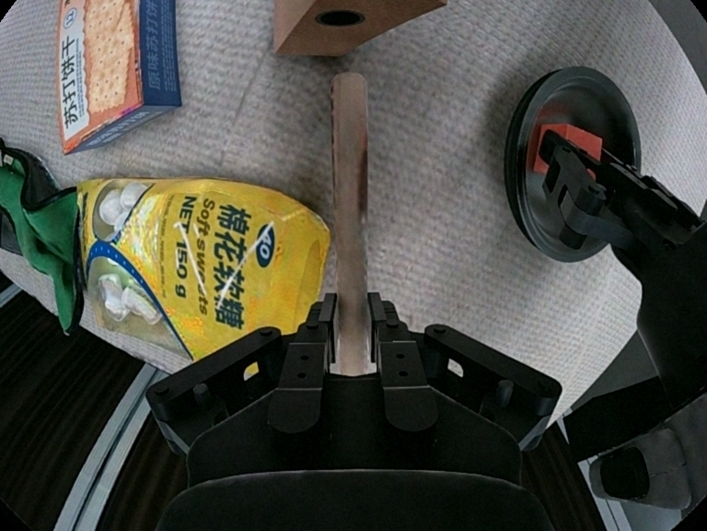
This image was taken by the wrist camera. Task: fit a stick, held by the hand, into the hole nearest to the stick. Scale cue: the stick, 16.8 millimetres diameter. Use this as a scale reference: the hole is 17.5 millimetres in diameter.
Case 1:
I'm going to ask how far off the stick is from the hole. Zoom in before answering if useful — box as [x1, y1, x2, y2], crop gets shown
[240, 0, 470, 230]
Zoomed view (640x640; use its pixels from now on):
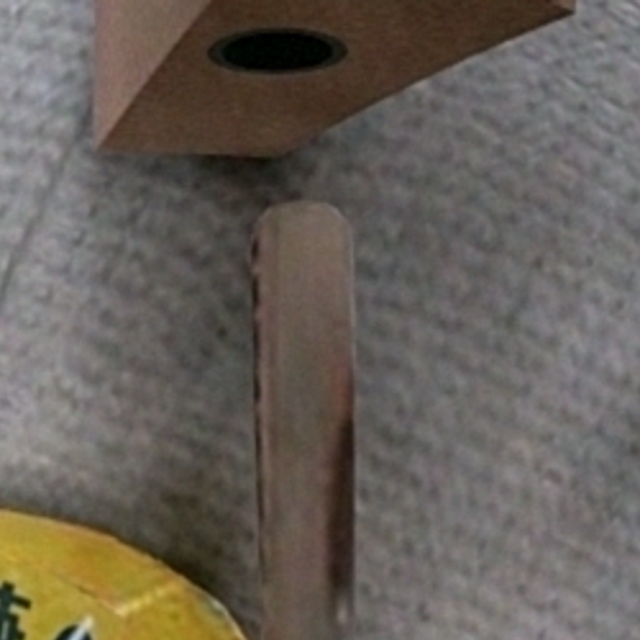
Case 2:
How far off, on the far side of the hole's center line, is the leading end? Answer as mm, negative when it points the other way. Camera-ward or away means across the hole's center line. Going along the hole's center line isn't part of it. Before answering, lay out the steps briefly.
Leading end at (301,210), hole at (277,52)
Gap along the axis ≈ 26.4 mm
Pushed straight in, it lands at (300,69)
Its miss has a component of 16.7 px to the far side
Scale that way ≈ 2.03 px/mm
Offset = 16.7 / 2.03 = 8.2 mm
Final answer: 8.2
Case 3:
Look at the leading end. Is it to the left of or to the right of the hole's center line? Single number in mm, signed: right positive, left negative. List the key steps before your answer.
Leading end at (301,210), hole at (277,52)
Gap along the axis ≈ 26.4 mm
Pushed straight in, it lands at (300,69)
Its miss has a component of 22.4 px right
Scale that way ≈ 6.25 px/mm
Offset = 22.4 / 6.25 = 3.6 mm
Final answer: 3.6
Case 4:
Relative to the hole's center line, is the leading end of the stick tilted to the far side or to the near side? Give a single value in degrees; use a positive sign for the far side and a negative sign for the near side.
5
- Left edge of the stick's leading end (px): (259,211)
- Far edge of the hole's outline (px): (278,70)
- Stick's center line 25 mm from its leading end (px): (303,353)
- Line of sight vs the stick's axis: 74 degrees
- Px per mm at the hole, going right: 6.4
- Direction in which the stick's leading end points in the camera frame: [-0.01, -0.93, -0.36]
